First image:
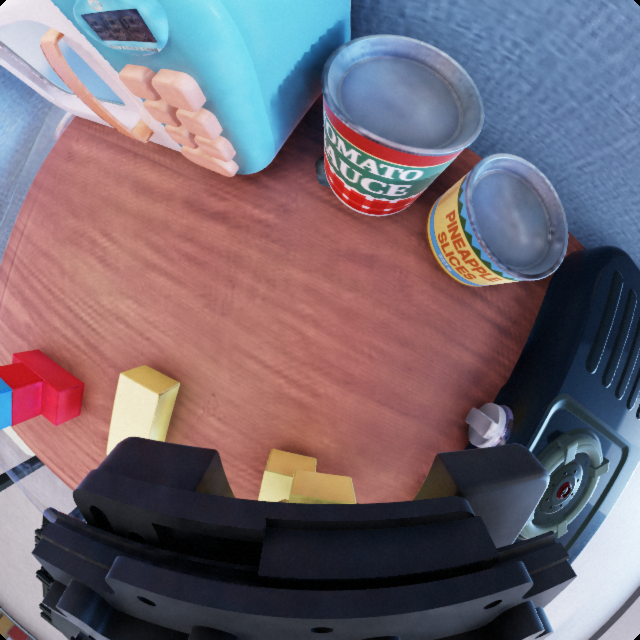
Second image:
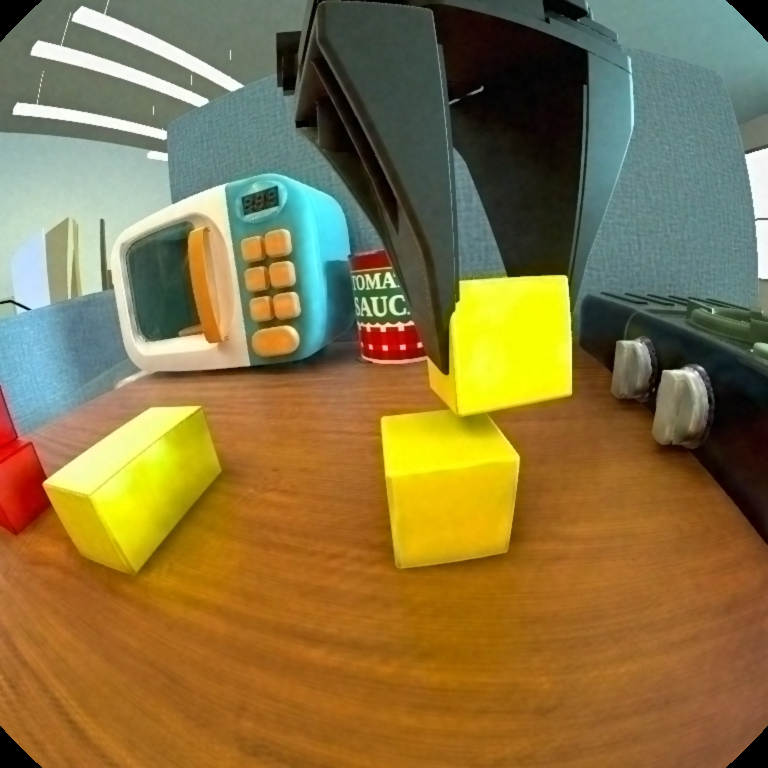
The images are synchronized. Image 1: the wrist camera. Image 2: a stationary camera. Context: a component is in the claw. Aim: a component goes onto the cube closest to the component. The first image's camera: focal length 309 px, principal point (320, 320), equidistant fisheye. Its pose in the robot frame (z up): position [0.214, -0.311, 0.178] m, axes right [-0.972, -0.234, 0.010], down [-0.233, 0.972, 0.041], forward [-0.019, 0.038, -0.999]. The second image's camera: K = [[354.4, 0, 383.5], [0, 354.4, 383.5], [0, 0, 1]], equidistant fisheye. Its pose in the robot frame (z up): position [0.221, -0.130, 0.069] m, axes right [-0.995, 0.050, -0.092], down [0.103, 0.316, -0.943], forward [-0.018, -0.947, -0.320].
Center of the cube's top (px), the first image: (285, 497)
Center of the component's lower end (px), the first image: (318, 495)
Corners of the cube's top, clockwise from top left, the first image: (264, 470), (316, 481), (304, 521), (255, 510)
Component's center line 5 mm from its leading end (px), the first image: (318, 499)
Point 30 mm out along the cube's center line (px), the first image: (279, 530)
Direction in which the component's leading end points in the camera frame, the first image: [0.00, 0.06, 1.00]
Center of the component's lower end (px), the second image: (496, 392)
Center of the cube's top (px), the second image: (442, 433)
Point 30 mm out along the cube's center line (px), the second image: (436, 307)
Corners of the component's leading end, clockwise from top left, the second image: (428, 388), (521, 374), (574, 396), (457, 418)
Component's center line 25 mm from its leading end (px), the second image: (489, 297)
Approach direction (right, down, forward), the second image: [0.09, 0.94, 0.32]
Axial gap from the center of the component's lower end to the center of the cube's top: 5.3 mm
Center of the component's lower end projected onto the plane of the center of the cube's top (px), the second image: (495, 410)
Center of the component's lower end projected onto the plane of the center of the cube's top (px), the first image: (318, 490)
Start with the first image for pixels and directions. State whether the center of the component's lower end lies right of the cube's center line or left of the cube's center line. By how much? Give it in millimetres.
Right, 18.1 mm
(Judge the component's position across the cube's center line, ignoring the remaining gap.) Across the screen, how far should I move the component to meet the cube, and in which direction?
18.1 mm to the left
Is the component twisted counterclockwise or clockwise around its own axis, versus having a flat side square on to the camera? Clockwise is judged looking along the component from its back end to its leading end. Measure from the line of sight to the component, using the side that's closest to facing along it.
Clockwise
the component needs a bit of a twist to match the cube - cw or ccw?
cw
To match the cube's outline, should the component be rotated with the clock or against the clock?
with
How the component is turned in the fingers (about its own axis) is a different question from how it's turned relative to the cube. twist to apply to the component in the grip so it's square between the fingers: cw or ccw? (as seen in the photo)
ccw
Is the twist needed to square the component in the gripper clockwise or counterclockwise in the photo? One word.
counterclockwise
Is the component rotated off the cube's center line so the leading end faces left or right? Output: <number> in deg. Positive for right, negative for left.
1
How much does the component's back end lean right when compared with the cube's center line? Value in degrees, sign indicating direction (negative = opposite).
-1
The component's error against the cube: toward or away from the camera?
Toward
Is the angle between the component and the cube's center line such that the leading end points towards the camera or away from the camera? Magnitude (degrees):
Away, 6°
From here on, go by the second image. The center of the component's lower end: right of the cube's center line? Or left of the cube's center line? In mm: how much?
Right, 13.6 mm
